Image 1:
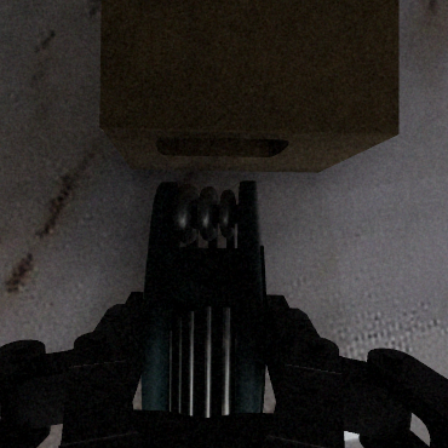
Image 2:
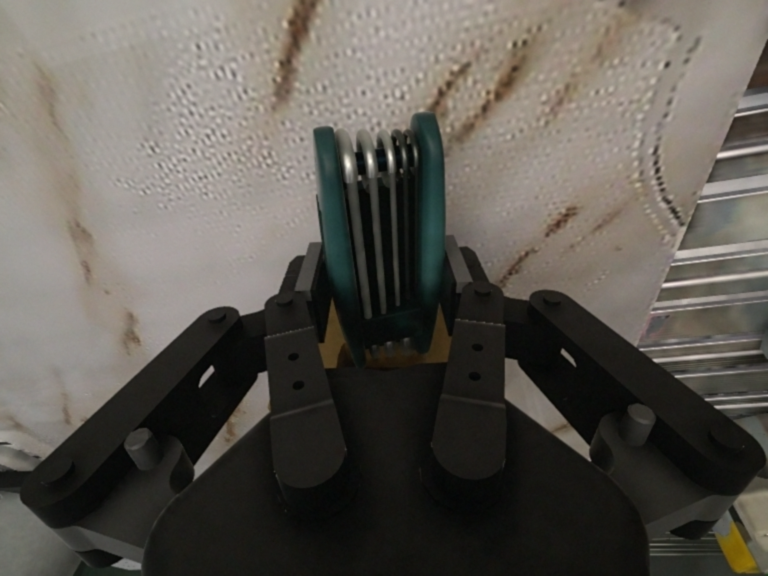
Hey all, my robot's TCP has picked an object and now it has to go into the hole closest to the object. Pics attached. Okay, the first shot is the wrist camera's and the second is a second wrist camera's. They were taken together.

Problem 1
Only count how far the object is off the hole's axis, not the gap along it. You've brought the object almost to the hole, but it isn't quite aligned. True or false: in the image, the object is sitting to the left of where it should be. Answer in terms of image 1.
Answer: True
